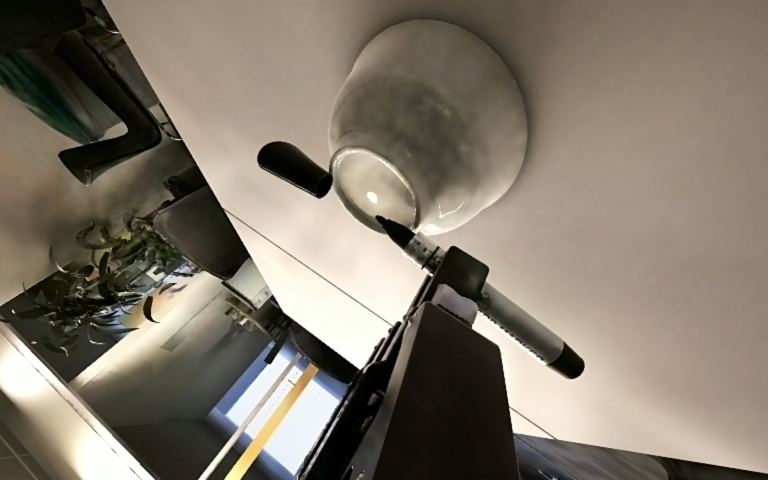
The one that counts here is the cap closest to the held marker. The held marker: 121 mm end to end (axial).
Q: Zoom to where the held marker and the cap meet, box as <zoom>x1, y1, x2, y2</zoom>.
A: <zoom>280, 130, 420, 270</zoom>
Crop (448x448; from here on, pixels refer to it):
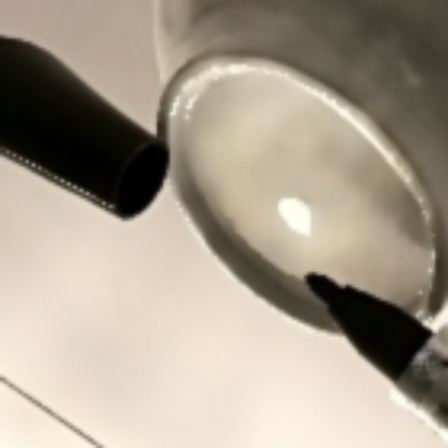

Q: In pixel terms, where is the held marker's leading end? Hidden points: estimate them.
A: x=306, y=274

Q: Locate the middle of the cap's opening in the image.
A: x=142, y=179

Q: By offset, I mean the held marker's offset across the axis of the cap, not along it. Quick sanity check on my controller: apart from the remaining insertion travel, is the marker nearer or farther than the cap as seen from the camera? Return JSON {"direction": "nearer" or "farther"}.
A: {"direction": "farther"}

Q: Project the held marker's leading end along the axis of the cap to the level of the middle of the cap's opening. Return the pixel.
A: x=149, y=185

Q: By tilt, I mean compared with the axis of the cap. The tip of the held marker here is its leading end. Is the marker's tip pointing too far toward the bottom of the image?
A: No

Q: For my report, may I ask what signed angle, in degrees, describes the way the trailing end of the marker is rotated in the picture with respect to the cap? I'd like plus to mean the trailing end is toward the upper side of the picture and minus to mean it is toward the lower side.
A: -8°

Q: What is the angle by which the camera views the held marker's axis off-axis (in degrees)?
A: 76°

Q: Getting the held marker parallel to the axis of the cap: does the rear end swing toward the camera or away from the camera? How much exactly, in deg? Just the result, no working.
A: toward, 2°
